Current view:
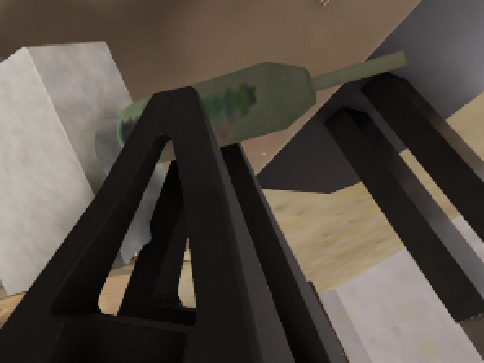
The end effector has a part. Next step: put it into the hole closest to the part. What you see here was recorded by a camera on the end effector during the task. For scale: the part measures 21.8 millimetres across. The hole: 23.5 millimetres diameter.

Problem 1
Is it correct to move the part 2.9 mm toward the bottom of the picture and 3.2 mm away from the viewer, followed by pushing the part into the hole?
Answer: No. That move goes the wrong way. Tilt the part's rear end 6.8 degrees toward the top of the picture and 3.1 degrees toward the viewer, pivoting on its leading end. Shift the part 2.9 mm toward the bottom of the picture and 3.2 mm toward the viewer. Then push it straight in.
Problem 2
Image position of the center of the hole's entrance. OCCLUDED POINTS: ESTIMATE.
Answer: [120, 151]
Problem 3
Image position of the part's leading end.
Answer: [134, 136]
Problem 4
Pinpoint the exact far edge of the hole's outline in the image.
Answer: [139, 143]
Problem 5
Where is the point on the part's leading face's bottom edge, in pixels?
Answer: [143, 165]
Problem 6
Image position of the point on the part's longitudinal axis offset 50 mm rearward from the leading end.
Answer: [277, 94]
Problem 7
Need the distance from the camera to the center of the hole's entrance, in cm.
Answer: 13.1 cm
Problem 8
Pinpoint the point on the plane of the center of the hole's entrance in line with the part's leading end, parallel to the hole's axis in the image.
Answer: [122, 141]
